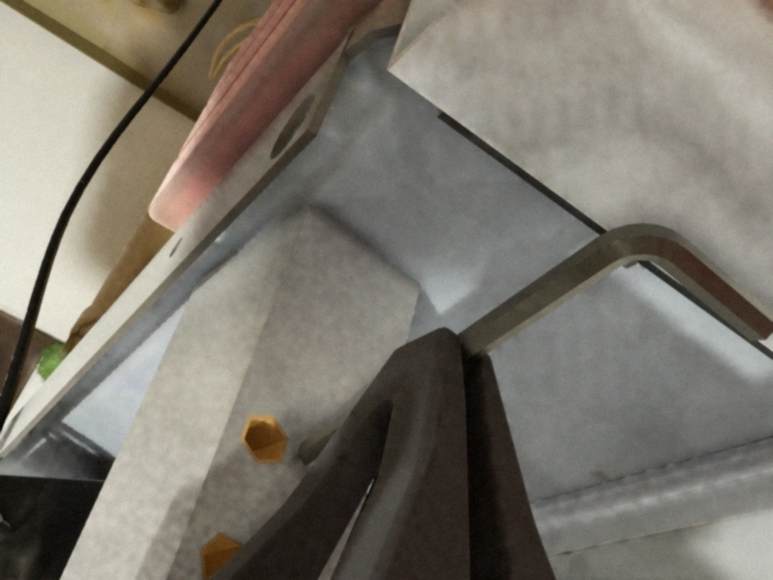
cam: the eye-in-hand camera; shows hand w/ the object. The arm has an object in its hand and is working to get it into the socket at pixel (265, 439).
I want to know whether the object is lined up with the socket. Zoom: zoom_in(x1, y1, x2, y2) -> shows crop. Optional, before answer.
zoom_in(240, 400, 410, 570)
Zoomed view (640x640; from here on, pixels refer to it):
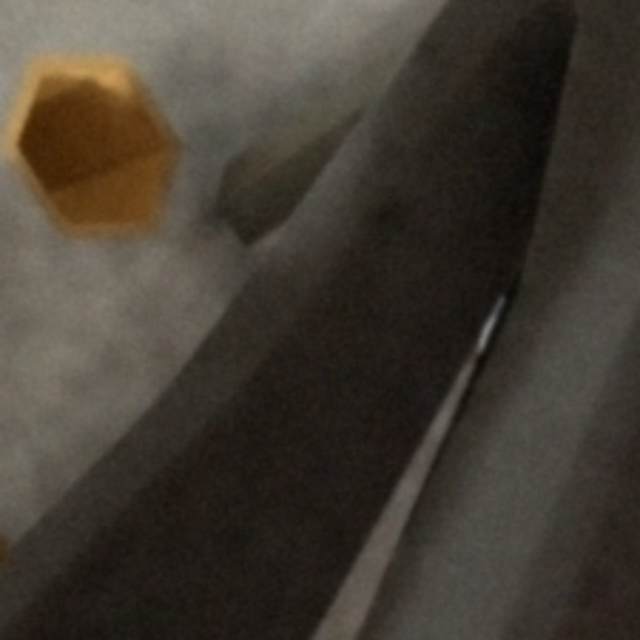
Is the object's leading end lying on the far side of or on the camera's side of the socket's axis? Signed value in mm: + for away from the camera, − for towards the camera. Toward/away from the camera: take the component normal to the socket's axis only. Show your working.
Leading end at [255, 206], socket at [94, 146]
Gap along the axis ≈ 1.1 mm
Pushed straight in, it lands at [242, 210]
Its miss has a component of 118.2 px away from the camera
Scale that way ≈ 15.78 px/mm
Offset = 118.2 / 15.78 = 7.5 mm
Final answer: +7.5
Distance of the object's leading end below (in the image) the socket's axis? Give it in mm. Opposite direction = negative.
+5.8
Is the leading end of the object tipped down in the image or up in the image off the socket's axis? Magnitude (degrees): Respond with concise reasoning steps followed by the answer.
Leading end at [255, 206]
10 mm back along its center line: [371, 130]
If it were straight, that would be at [369, 165]
The difference has a component of 31.7 px up in the image
At about 19.99 px/mm, that's 31.7 / 19.99 = 1.6 mm
Its tail end leans asin(1.6 / 10) = 9° that way, so its leading end points down in the image
Final answer: 9 deg down
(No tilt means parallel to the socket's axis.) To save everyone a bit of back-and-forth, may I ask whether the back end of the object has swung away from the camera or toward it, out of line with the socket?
Away
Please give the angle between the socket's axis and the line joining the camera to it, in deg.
35
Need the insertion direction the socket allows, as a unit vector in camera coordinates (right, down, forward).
[-0.64, 0.34, 0.69]
